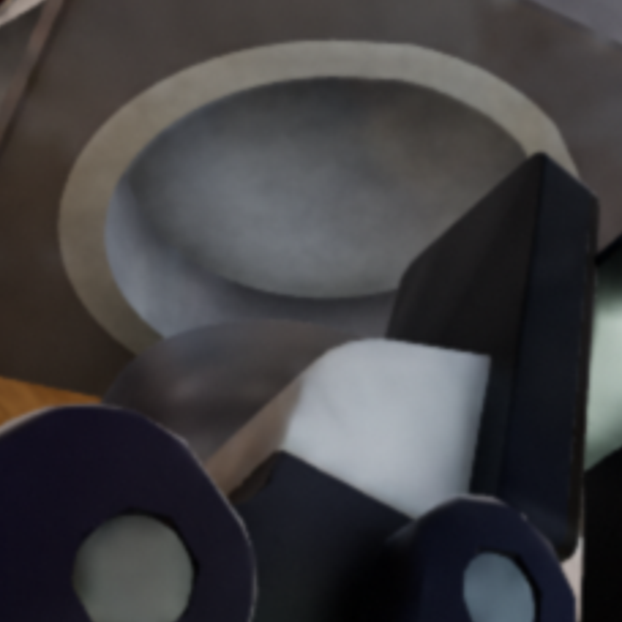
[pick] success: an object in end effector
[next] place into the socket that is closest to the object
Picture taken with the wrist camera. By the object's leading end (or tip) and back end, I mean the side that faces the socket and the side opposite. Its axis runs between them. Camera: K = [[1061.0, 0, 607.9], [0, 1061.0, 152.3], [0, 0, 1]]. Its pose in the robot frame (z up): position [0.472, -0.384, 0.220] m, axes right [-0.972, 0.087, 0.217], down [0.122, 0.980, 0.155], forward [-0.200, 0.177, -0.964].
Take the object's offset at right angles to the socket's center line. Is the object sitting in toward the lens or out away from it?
out
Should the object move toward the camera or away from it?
toward
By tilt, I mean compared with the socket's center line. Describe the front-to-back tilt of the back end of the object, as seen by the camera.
Leaning toward the camera
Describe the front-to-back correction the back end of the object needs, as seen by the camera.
Leaning away from the camera
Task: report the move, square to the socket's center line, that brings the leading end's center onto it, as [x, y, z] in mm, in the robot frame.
[-8.1, -21.1, 13.1]
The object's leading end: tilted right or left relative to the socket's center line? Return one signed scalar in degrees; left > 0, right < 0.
-14
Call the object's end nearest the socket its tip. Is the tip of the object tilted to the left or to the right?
The tip is tilted to the right.
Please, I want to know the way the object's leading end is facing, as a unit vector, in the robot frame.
[-0.26, -0.43, -0.86]
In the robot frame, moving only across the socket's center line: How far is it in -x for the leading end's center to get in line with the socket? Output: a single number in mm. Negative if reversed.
8.1
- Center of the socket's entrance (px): (339, 246)
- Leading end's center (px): (302, 449)
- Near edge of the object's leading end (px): (302, 316)
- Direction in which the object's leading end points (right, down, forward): [0.02, -0.59, 0.81]
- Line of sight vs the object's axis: 54 deg
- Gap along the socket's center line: 12.7 mm
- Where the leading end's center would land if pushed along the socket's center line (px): (303, 374)
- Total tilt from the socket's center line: 14 deg
